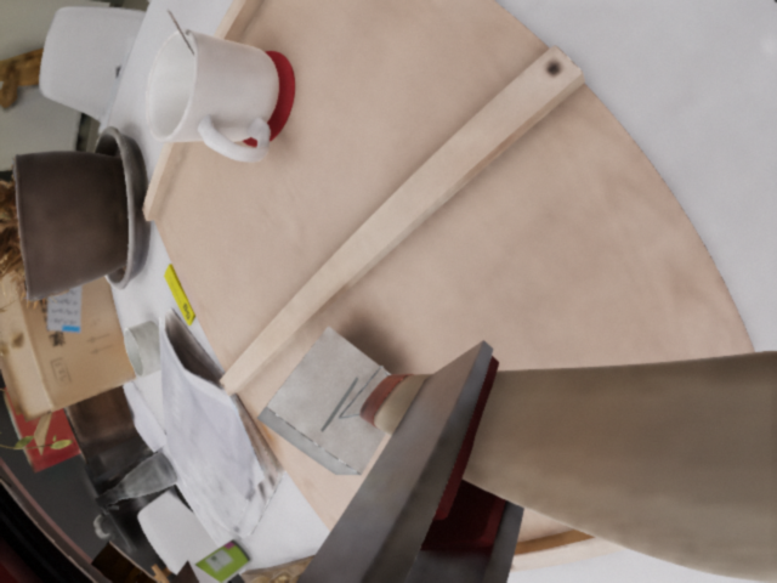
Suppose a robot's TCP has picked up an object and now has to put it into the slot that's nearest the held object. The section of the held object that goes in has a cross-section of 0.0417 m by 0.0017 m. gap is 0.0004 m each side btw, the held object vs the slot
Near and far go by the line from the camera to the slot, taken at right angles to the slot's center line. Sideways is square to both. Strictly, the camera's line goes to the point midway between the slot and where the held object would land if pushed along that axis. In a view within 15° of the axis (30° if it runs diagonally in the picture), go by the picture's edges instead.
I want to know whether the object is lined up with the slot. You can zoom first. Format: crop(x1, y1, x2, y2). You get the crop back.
crop(290, 250, 530, 490)
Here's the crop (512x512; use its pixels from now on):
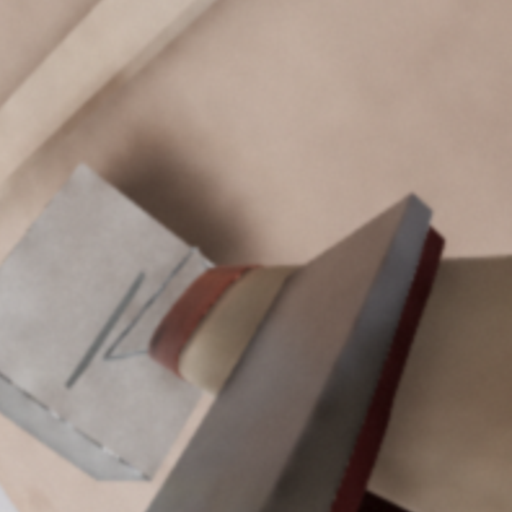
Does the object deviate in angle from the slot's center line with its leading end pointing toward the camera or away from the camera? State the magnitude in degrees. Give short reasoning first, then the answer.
Leading end at [148, 303]
50 mm back along its center line: [188, 315]
If it were straight, that would be at [225, 259]
The difference has a component of 54.4 px toward the camera
At about 3.89 px/mm, that's 54.4 / 3.89 = 14.0 mm
Its rear end leans asin(14.0 / 50) = 16° that way, so its leading end points away from the camera
=> away, 16°
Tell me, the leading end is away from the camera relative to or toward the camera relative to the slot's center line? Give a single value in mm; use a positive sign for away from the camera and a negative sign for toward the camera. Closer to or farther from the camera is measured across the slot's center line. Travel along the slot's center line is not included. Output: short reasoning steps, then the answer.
Leading end at [148, 303], slot at [107, 329]
Gap along the axis ≈ 8.1 mm
Pushed straight in, it lands at [138, 309]
Its miss has a component of 37.3 px away from the camera
Scale that way ≈ 3.19 px/mm
Offset = 37.3 / 3.19 = 11.7 mm
=> 11.7
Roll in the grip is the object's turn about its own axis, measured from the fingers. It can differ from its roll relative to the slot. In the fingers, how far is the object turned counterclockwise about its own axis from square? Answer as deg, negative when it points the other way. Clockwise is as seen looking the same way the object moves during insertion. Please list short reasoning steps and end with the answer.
Across its leading end, its midline runs from [103, 358] to [192, 249]
Square in the fingers, that would run from [104, 358] to [191, 248]
So it's rolled about 1° clockwise
=> -1
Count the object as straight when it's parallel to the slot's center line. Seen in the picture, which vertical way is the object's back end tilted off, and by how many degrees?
Down, 8°
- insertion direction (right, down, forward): [-0.42, 0.43, 0.80]
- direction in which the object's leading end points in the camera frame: [-0.25, 0.20, 0.95]
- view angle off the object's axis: 11°
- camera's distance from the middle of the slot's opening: 23.5 cm
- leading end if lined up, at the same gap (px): [116, 324]
